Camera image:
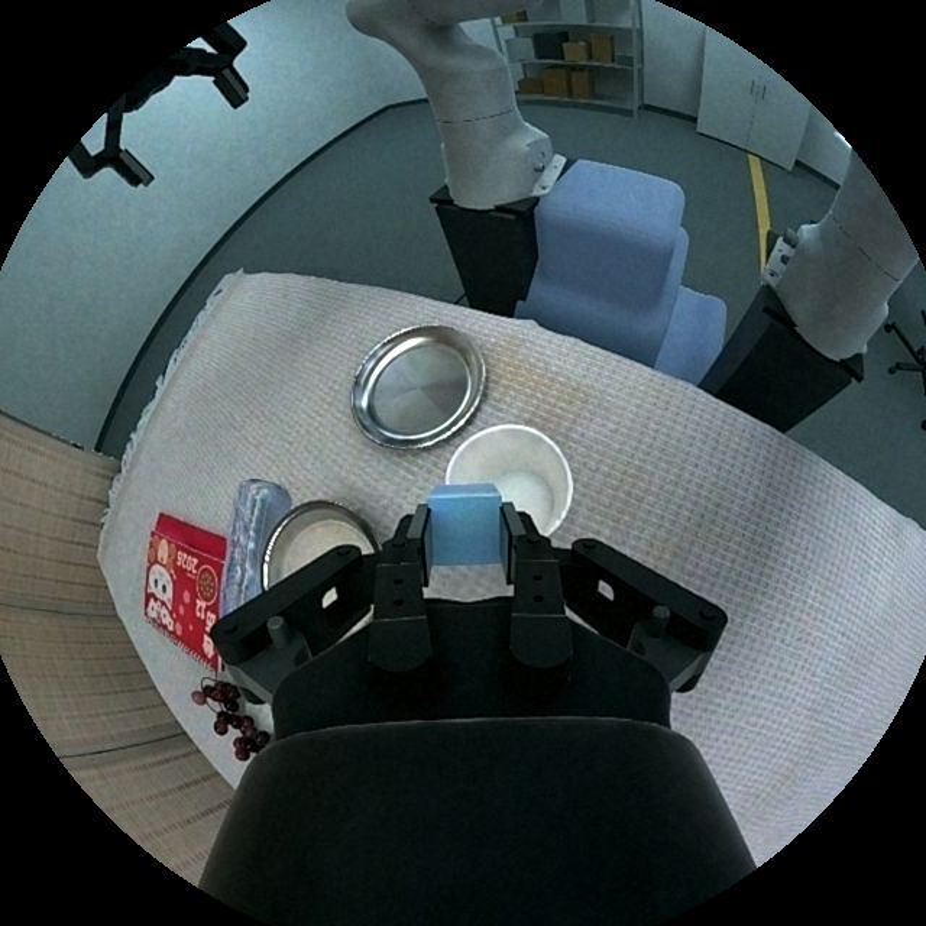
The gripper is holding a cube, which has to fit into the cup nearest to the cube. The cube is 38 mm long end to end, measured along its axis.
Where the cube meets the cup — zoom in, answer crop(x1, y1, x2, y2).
crop(320, 360, 600, 640)
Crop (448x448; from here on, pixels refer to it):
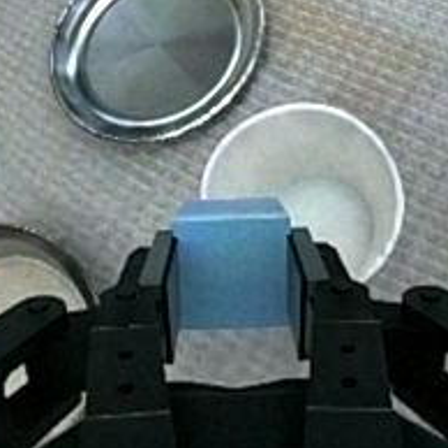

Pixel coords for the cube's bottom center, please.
(232, 244)

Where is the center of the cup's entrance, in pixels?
(298, 200)

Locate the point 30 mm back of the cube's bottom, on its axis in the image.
(233, 267)

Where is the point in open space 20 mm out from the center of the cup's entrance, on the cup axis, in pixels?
(292, 186)

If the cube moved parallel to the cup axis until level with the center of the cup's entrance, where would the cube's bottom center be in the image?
(240, 250)

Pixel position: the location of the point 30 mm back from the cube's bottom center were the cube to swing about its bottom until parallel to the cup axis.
(208, 229)

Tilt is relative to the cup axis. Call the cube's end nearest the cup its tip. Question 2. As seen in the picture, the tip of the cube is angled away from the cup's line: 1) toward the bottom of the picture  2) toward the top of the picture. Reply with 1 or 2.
2

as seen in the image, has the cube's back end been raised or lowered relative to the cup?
it's been lowered.

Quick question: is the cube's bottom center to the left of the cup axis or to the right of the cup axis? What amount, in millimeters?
left, 21.8 mm

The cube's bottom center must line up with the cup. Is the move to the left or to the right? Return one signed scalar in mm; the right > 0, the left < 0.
21.8

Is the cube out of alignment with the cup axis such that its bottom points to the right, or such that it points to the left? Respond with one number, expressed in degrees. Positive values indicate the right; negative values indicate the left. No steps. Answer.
-13

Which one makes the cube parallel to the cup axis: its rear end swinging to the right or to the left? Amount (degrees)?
left, 13 degrees

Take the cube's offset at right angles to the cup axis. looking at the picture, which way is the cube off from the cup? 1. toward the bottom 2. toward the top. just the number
1

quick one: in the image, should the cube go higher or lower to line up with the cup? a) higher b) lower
a

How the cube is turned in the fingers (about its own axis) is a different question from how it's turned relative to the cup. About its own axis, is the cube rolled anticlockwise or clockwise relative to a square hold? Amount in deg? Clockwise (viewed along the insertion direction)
anticlockwise, 1 degree
